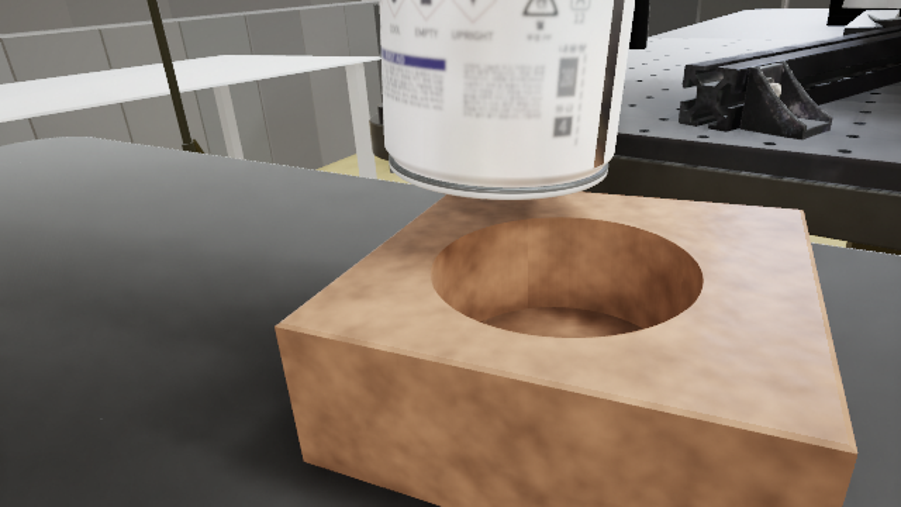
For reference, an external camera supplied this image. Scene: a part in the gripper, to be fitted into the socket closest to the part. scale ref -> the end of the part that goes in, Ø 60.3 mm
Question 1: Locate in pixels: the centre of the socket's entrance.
(561, 265)
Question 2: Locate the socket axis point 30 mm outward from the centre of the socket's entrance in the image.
(564, 138)
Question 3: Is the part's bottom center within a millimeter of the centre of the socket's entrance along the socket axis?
no
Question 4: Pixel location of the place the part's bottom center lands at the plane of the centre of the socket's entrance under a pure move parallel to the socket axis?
(498, 219)
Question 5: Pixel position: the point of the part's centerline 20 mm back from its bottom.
(500, 88)
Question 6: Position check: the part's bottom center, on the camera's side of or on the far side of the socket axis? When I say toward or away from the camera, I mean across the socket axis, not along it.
far side
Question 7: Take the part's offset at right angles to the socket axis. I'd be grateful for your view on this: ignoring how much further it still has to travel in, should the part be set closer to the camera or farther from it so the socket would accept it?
closer
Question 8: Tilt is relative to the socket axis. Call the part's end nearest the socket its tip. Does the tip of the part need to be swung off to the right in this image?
Yes.
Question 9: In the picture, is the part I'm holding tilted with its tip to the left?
Yes
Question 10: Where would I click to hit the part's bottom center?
(497, 163)
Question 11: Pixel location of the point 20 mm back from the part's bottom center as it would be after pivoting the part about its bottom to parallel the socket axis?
(494, 88)
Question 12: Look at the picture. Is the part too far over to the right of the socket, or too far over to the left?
left
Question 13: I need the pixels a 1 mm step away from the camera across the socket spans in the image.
1.9
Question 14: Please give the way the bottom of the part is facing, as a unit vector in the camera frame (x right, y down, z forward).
[-0.01, 0.90, 0.43]
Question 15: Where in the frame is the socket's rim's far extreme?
(555, 217)
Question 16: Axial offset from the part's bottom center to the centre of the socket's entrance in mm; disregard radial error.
16 mm
